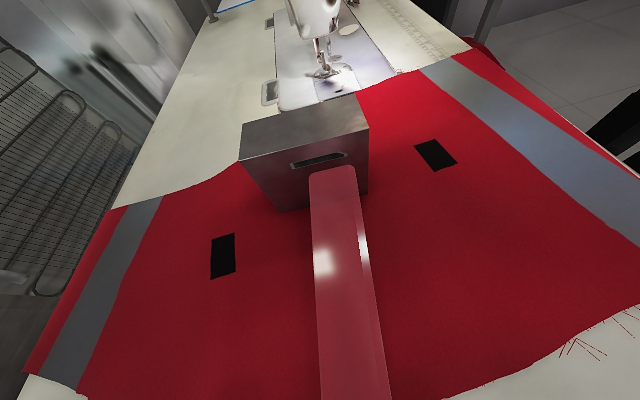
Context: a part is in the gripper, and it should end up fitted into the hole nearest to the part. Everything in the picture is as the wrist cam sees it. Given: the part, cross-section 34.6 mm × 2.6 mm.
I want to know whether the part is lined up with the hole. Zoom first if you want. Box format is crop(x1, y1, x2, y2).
crop(210, 140, 460, 390)
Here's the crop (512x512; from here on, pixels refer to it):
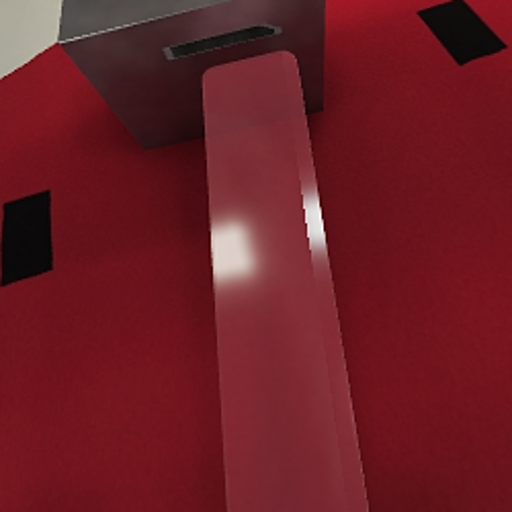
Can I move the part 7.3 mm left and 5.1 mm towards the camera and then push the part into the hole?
Not yet. Tilt the part's tail end 5° right and 10° towards the camera, pivoting on its leading end. Twist it 9° clockwise, as seen from its tail end. Then make that move, and guide it straight in.
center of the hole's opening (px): (222, 40)
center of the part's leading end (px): (247, 60)
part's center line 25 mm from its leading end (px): (254, 124)
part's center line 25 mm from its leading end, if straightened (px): (259, 117)
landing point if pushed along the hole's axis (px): (243, 45)
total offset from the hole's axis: 8.9 mm
